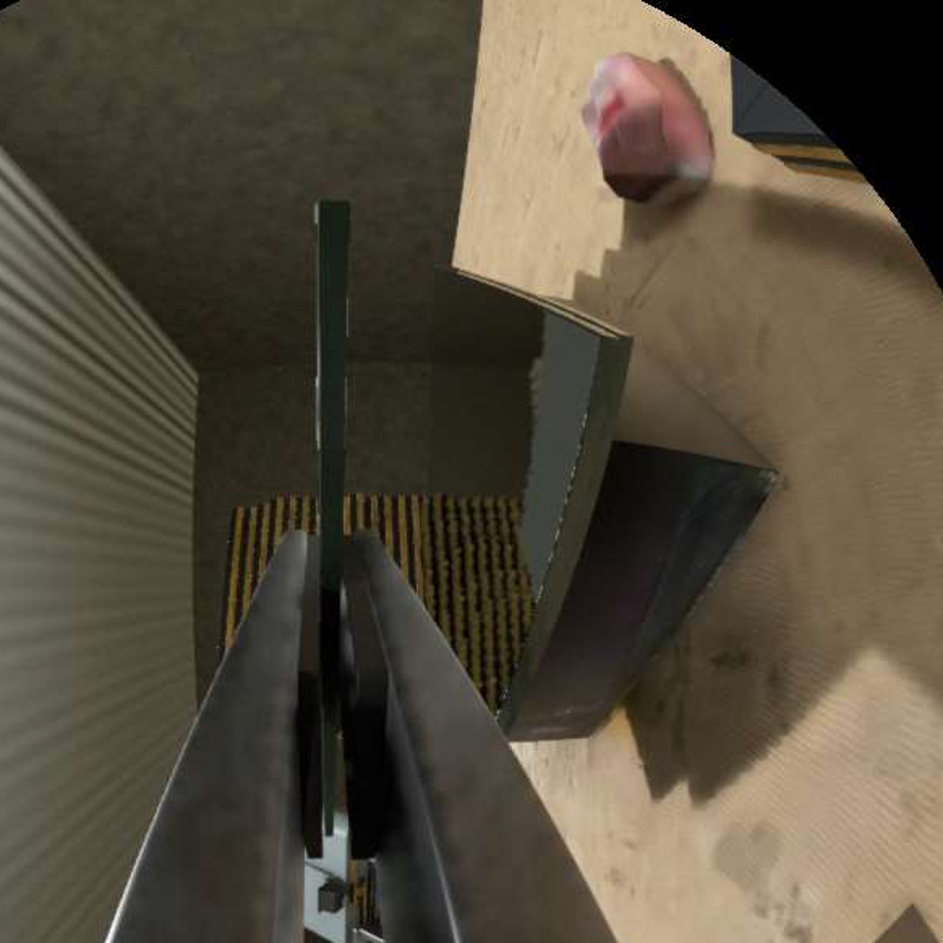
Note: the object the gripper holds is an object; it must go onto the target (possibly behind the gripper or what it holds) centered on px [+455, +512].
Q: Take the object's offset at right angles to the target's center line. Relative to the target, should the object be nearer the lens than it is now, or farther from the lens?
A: Farther

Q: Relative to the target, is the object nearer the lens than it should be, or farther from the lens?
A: Nearer

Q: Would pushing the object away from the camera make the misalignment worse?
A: No

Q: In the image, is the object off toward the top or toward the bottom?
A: Top

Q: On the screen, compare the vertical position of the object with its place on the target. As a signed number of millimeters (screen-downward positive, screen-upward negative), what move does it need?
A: +8.6 mm

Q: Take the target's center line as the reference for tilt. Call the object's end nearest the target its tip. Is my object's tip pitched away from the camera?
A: Yes.

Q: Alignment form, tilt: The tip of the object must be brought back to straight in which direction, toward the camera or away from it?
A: The tip must be brought back 5° toward the camera.
